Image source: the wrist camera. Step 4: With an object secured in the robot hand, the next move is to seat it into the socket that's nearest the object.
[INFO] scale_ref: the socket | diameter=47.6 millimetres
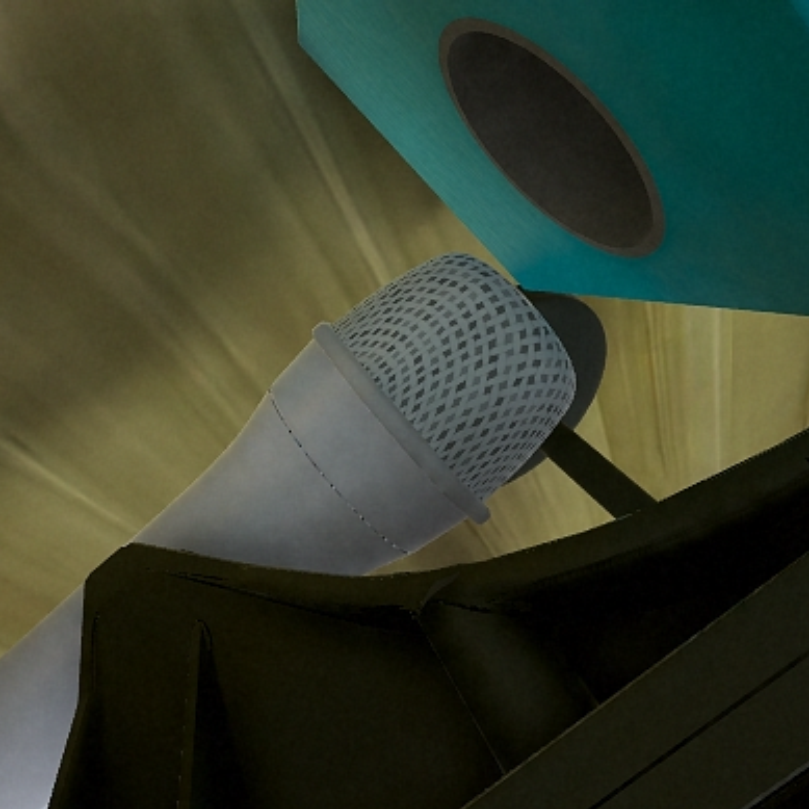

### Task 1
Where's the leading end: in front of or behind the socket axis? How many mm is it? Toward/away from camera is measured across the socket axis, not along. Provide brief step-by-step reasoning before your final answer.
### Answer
Leading end at (524,312), socket at (543,150)
Gap along the axis ≈ 20.4 mm
Pushed straight in, it lands at (602,234)
Its miss has a component of 18.6 px away from the viewer
Scale that way ≈ 2.04 px/mm
Offset = 18.6 / 2.04 = 9.1 mm
Answer: Behind, 9.1 mm
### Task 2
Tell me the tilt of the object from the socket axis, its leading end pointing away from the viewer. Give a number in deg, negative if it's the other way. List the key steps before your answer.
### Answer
If it were straight, the object would be seen about 80° from end-on
It's seen about 78° from end-on
Its rear end leans 80 - 78 = 2° toward the viewer, so its leading end points away from the viewer
Answer: 2
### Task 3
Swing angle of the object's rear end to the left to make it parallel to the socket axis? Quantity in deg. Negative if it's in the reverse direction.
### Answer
-4
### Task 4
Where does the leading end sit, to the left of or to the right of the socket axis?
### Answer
Right
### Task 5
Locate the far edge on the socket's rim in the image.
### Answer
(519,187)
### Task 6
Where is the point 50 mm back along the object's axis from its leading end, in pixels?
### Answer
(331,477)
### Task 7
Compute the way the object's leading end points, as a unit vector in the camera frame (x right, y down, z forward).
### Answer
[0.75, -0.65, -0.09]
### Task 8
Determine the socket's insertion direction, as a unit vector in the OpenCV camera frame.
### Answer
[0.70, -0.71, -0.11]
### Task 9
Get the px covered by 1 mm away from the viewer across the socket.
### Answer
2.3
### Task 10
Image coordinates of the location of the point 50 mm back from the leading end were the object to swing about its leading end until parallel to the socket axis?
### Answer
(345,490)
